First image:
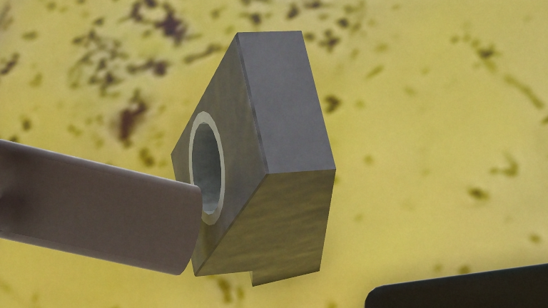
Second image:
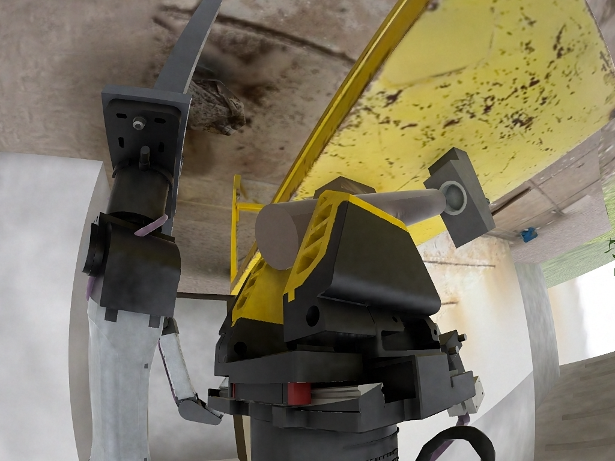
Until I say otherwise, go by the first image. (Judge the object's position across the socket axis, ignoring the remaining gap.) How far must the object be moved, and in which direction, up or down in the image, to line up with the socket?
19.8 mm up
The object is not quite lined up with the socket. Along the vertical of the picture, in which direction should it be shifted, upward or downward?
Upward
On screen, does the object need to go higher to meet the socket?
Yes
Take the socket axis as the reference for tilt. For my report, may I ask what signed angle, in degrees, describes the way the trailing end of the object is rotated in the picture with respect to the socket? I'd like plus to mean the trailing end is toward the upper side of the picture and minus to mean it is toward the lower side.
+17°
